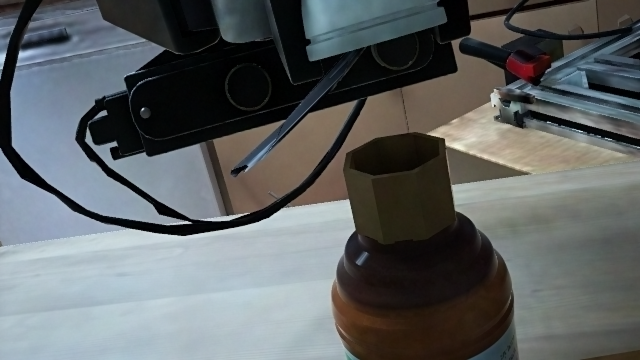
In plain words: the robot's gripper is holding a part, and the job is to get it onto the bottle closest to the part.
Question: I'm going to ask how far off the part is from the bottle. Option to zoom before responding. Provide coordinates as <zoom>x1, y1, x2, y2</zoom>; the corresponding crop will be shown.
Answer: <zoom>240, 0, 560, 320</zoom>
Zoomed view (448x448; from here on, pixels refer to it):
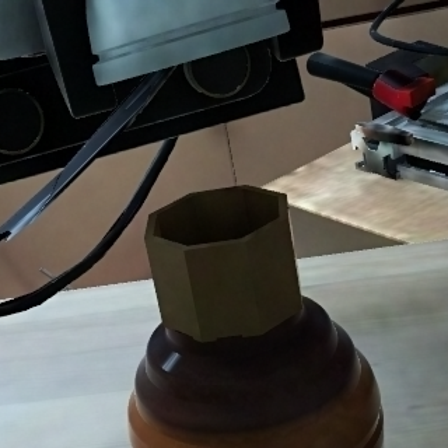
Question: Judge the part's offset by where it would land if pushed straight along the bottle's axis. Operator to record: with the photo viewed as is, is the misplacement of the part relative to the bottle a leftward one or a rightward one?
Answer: Rightward
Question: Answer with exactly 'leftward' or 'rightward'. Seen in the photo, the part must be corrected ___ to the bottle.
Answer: leftward
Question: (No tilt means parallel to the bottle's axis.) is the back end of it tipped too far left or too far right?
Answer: left
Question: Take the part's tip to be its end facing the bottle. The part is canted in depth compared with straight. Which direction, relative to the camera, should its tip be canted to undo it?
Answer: Away from the camera
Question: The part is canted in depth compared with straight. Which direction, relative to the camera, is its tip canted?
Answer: Toward the camera
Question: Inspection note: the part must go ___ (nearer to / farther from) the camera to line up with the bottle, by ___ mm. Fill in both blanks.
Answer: Farther from, 1.7 mm
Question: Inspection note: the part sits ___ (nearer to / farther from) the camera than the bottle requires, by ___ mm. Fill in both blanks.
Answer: Nearer to, 1.7 mm
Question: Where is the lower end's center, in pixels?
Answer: [193, 58]
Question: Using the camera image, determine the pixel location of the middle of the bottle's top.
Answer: [216, 216]
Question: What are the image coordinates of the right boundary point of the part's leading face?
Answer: [291, 30]
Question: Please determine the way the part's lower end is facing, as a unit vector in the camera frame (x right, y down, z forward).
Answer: [0.28, 0.95, 0.15]
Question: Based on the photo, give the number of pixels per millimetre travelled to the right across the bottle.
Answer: 6.2
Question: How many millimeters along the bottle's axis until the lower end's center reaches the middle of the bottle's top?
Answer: 26.6 mm
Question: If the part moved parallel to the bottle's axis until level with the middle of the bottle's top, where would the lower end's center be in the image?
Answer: [222, 219]
